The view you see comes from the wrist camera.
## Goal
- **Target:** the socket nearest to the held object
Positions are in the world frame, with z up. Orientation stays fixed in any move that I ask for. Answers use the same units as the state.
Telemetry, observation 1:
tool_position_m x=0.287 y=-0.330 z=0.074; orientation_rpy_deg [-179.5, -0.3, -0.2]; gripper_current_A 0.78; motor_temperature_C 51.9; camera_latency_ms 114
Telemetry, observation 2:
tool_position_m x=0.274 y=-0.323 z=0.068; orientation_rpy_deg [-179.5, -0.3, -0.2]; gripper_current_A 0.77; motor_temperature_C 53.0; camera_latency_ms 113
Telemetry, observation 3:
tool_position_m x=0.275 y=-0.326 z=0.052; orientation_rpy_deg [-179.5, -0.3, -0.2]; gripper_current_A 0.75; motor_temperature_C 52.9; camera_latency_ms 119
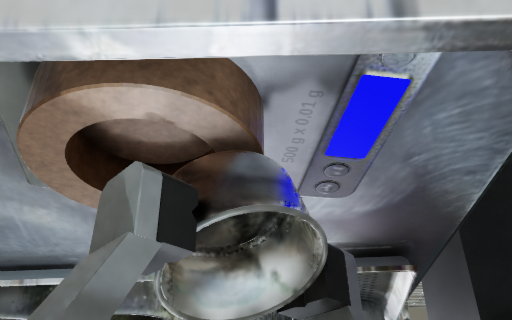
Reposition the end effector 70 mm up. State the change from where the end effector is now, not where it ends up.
x=0.000 y=0.000 z=0.070
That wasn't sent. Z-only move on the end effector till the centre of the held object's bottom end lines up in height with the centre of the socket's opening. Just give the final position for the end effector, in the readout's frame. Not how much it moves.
x=0.275 y=-0.326 z=0.041
